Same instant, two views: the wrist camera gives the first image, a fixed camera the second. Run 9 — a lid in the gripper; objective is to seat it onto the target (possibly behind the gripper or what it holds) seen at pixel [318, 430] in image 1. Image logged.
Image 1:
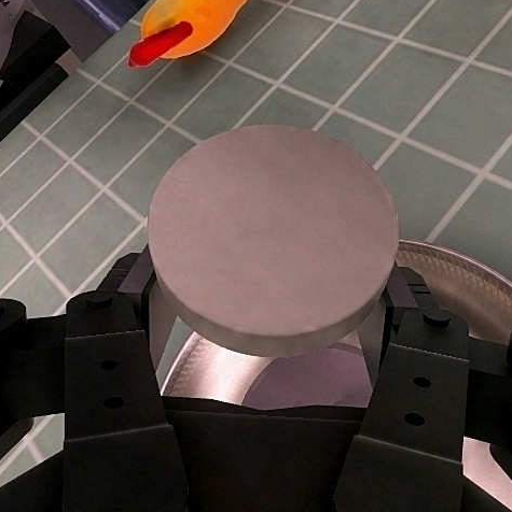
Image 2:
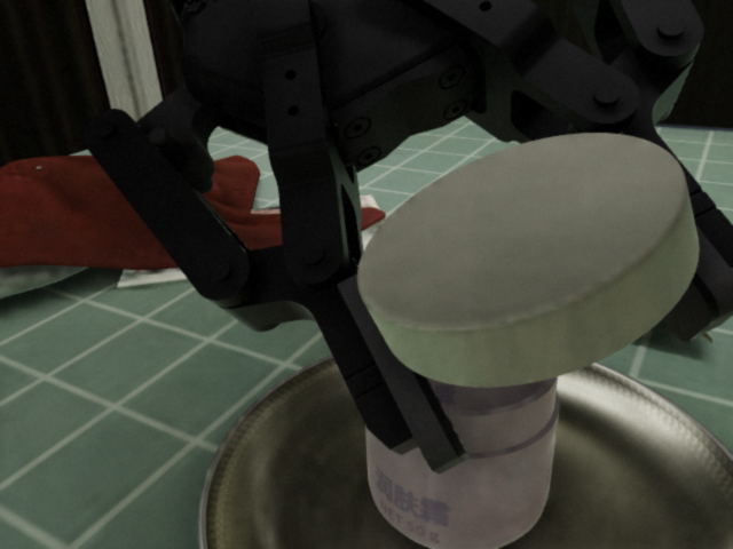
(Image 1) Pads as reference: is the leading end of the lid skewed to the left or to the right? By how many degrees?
0°
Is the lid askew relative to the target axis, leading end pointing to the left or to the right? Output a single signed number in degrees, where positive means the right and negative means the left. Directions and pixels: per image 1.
-23
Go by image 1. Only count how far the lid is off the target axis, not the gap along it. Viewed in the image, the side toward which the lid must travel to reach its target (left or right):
Left
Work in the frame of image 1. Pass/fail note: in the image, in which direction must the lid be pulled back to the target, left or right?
Left
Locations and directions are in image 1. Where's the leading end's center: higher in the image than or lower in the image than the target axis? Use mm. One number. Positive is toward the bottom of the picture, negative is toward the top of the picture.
-30.8
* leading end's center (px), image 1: (271, 244)
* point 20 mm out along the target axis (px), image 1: (290, 405)
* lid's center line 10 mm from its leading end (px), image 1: (273, 220)
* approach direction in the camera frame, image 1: [0.38, 0.55, 0.75]
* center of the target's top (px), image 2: (461, 354)
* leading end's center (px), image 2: (524, 271)
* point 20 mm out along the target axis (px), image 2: (463, 280)
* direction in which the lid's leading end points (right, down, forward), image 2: [0.42, 0.77, 0.47]
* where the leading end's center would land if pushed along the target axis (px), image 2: (511, 440)
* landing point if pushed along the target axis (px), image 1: (320, 312)
